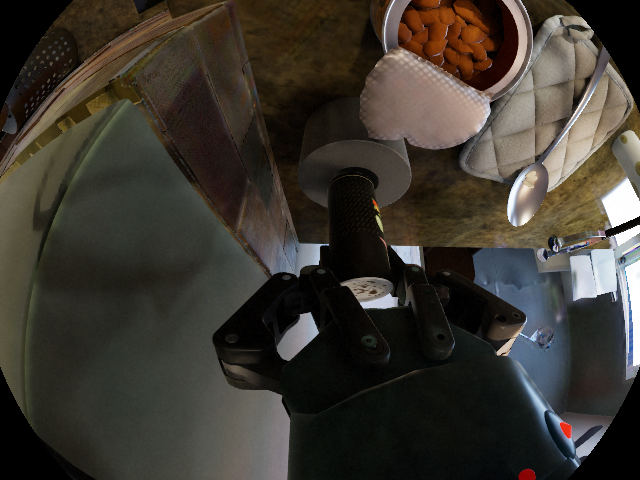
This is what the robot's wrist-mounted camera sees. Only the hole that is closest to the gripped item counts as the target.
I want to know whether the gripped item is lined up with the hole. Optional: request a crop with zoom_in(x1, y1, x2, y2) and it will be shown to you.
zoom_in(250, 160, 460, 370)
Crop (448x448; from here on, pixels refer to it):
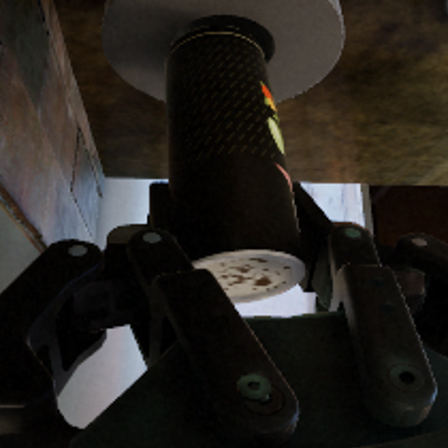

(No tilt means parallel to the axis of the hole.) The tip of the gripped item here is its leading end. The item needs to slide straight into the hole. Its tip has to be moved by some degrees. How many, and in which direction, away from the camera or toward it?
10 degrees, toward the camera.

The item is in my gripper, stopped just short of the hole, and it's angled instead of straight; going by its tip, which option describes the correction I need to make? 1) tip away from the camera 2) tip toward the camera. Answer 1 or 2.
2

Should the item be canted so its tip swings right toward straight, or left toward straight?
Right

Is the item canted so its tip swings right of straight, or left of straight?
Left

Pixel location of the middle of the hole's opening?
(223, 48)

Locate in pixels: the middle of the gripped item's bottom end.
(214, 62)

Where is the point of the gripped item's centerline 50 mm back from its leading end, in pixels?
(228, 166)

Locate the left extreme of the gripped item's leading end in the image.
(164, 66)

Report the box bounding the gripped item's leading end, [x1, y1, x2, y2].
[164, 23, 263, 96]

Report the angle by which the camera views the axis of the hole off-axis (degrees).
52°

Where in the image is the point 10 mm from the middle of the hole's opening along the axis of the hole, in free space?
(223, 68)

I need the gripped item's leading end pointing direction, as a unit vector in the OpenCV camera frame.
[-0.02, -0.82, 0.57]

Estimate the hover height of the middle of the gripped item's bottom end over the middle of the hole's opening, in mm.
6.6 mm

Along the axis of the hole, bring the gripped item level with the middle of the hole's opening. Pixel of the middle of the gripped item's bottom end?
(214, 49)

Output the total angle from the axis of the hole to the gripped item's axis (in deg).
11°
